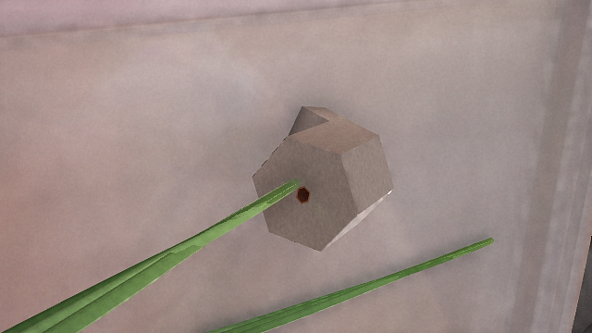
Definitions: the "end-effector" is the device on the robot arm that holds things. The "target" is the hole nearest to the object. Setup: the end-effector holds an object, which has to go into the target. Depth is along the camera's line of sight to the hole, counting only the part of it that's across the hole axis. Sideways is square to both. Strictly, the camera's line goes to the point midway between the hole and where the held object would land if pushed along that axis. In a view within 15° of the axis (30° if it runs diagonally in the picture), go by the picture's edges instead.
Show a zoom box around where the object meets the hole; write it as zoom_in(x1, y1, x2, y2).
zoom_in(250, 130, 350, 230)
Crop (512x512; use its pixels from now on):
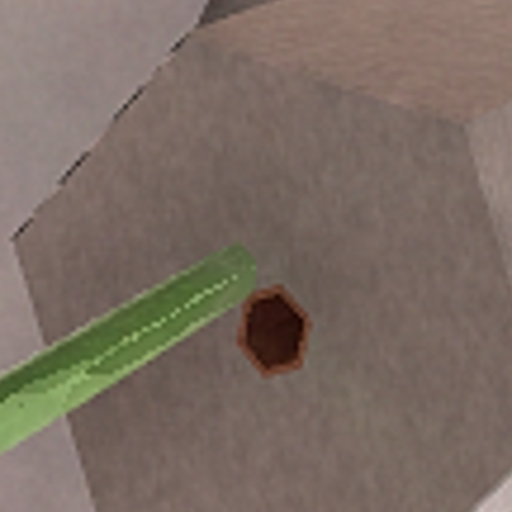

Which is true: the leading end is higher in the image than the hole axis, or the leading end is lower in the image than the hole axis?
higher

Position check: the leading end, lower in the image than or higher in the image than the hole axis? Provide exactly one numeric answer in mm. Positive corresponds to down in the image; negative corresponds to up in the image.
-4.5

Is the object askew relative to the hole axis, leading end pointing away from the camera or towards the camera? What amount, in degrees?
6 deg away
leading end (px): (238, 269)
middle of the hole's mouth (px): (273, 331)
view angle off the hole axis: 30 deg
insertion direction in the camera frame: [0.44, -0.20, 0.87]
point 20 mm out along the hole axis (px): (124, 414)
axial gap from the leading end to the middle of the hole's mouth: 0.9 mm
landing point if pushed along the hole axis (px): (245, 266)
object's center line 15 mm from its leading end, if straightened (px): (125, 326)
